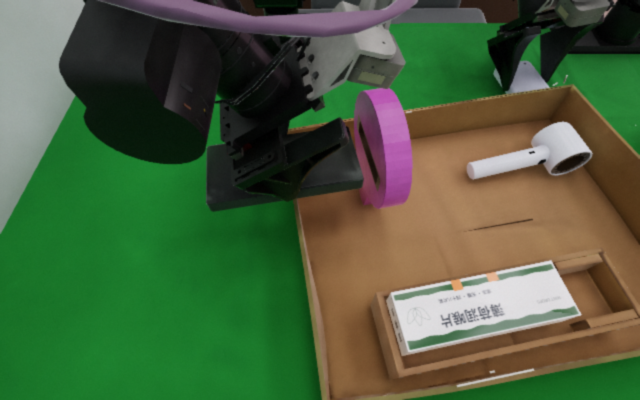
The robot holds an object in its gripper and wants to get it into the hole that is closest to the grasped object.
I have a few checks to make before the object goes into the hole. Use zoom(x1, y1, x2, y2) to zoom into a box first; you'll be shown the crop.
zoom(150, 50, 410, 310)
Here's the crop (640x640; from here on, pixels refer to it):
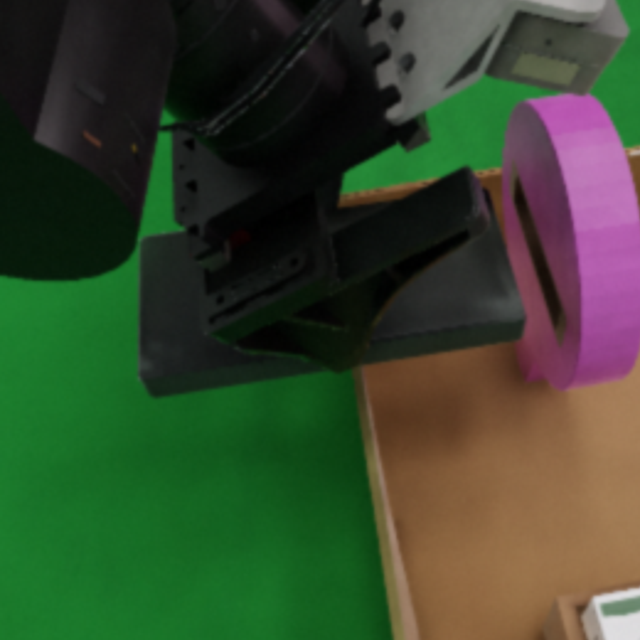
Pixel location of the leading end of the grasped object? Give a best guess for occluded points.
(506,260)
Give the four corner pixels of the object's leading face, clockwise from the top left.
(488,185), (528,316), (525,340), (487,211)
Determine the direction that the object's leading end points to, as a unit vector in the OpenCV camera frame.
[0.99, -0.16, 0.07]
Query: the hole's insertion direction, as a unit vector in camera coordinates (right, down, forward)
[0.98, -0.17, 0.07]
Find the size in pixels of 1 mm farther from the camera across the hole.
0.5
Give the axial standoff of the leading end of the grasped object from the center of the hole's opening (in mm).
17.4
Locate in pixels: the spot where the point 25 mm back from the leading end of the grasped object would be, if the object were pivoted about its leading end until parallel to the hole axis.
(452,268)
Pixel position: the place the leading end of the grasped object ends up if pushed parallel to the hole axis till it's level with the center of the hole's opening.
(544,254)
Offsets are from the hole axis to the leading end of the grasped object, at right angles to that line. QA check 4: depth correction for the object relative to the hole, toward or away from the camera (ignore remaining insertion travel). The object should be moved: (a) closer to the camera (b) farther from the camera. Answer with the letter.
b
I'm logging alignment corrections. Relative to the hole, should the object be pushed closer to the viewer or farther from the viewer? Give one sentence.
It should be pushed farther from the viewer.
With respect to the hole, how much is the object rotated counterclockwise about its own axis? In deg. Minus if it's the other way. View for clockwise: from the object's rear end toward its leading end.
2
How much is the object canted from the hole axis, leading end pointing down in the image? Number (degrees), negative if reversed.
1
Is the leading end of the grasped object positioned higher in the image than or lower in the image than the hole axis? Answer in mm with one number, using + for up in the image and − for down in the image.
-2.5
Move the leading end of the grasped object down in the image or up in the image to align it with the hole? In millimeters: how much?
2.5 mm up
